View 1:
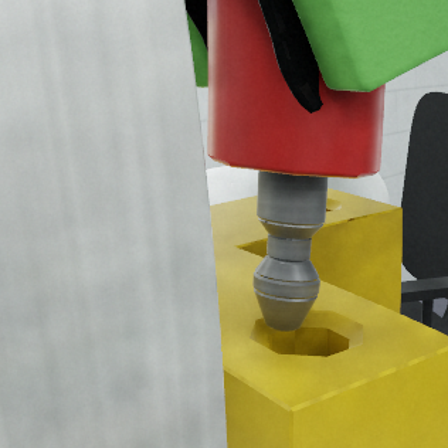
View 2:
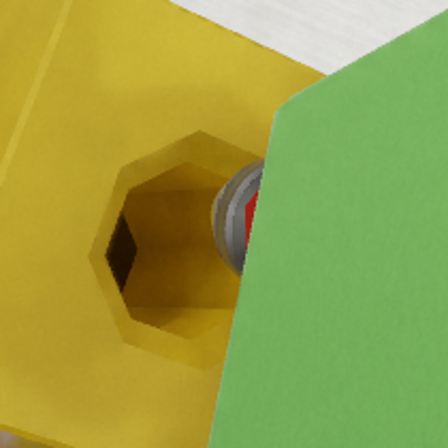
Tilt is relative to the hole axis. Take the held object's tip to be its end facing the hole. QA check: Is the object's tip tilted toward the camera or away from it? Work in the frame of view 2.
The tip is tilted 3° away from the camera.

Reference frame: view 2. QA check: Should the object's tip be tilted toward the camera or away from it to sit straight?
The tip should be tilted 3° toward the camera.

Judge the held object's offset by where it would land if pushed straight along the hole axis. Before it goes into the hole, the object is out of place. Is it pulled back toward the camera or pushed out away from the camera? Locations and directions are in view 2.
Pushed out

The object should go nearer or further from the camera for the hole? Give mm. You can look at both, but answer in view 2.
Nearer, 2.0 mm.

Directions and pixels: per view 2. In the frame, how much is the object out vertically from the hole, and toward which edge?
1.9 mm, toward the top edge

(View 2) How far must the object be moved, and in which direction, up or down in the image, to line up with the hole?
1.9 mm down

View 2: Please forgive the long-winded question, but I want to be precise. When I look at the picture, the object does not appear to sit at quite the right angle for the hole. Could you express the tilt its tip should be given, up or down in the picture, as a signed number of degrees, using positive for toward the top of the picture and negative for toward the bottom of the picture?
-8°

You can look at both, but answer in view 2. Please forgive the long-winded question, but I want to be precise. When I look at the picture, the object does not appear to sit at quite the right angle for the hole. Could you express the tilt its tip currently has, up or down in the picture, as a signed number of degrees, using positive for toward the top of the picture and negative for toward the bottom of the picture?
+8°
